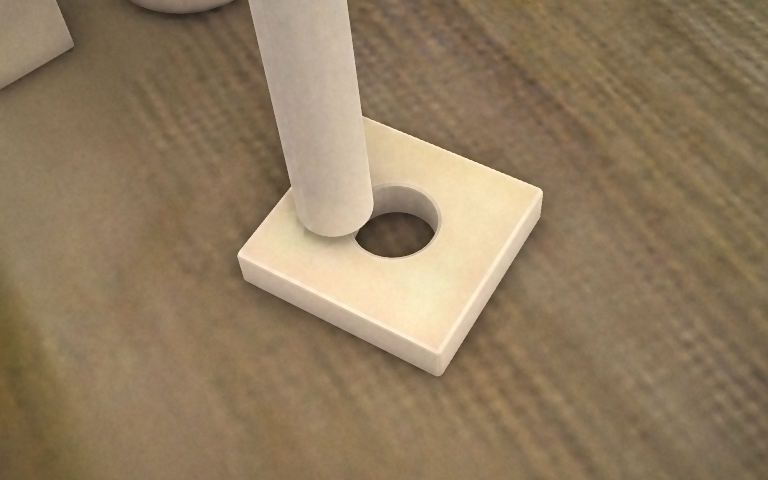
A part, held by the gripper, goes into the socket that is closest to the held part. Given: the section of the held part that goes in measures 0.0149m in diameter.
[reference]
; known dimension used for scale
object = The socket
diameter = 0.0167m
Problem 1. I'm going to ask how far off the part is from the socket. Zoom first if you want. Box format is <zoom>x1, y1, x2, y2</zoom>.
<zoom>190, 10, 550, 370</zoom>
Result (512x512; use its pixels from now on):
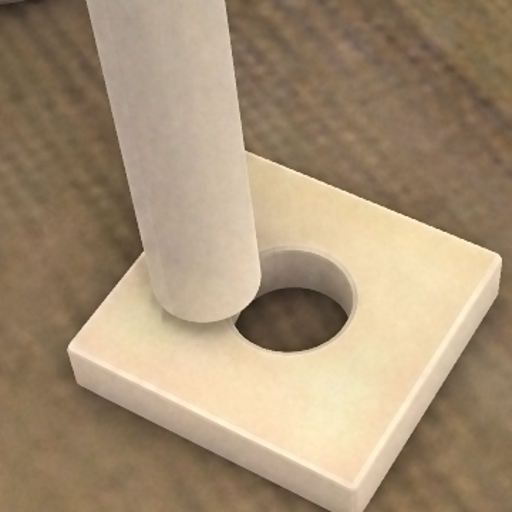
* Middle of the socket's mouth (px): (289, 298)
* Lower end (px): (206, 279)
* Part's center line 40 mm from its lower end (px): (172, 61)
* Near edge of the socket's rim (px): (296, 350)
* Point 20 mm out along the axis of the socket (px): (282, 205)
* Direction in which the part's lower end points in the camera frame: [0.06, 0.59, 0.80]
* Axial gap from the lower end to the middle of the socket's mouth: 4.4 mm
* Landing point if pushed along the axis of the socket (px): (209, 299)
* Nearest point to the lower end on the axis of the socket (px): (288, 279)
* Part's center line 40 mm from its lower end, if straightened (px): (175, 67)
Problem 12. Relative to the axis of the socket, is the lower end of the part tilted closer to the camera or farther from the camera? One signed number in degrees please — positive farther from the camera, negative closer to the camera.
-1
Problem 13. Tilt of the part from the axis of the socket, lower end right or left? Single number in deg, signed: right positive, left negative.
0
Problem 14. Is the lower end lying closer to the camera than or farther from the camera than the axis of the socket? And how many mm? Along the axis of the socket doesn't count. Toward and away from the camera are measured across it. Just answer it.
Farther, 1.4 mm
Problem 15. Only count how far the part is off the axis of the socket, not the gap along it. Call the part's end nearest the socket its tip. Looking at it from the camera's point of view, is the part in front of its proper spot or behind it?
behind
